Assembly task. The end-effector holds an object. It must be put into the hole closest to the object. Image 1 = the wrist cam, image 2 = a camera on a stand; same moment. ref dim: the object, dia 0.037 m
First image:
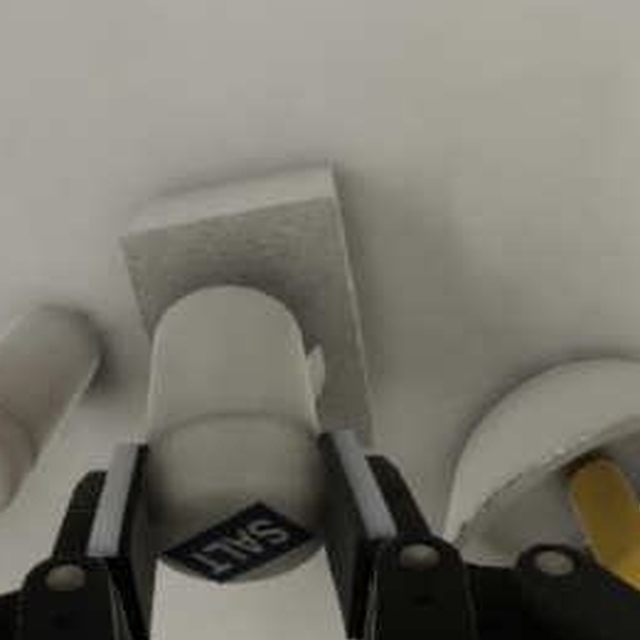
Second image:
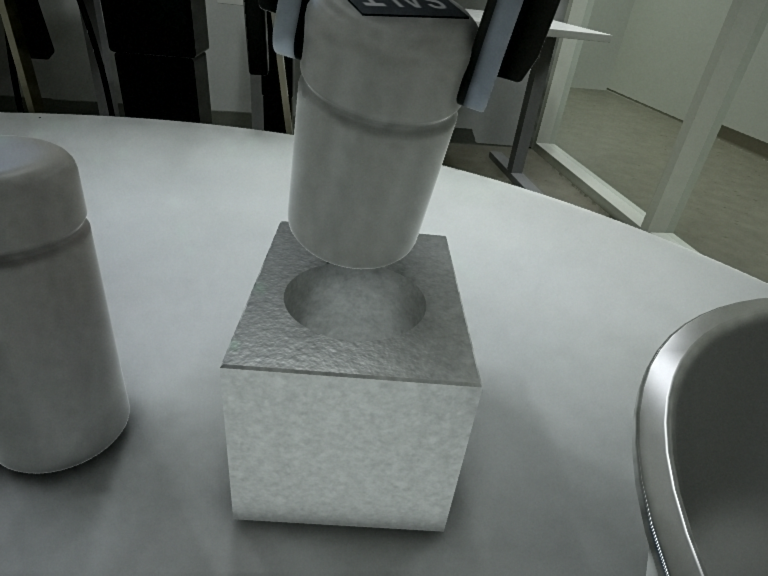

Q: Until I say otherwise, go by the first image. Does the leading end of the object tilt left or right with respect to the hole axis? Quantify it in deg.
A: left, 12°
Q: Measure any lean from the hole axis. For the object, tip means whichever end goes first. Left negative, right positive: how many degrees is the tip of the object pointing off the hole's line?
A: -12°
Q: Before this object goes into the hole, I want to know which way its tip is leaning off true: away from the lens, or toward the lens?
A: Toward the lens
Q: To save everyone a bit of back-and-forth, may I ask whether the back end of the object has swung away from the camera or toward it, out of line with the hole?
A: Away
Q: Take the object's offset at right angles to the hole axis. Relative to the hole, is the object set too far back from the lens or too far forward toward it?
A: Too far forward toward the lens, 13.6 mm.
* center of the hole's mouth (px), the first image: (255, 371)
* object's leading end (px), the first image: (227, 341)
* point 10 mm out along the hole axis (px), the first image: (252, 388)
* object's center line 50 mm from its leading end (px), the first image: (235, 502)
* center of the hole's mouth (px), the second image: (355, 297)
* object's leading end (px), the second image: (352, 226)
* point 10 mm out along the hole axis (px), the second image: (358, 265)
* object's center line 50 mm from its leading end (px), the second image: (388, 51)
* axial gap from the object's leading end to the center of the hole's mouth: 13.3 mm
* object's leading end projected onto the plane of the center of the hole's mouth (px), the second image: (349, 267)
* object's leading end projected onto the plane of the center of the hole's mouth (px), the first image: (233, 320)
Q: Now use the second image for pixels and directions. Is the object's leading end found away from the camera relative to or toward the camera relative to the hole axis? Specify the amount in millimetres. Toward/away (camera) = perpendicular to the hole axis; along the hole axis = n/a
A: away, 16.2 mm
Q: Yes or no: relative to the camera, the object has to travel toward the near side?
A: Yes
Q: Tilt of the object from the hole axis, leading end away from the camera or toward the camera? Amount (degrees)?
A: away, 15°
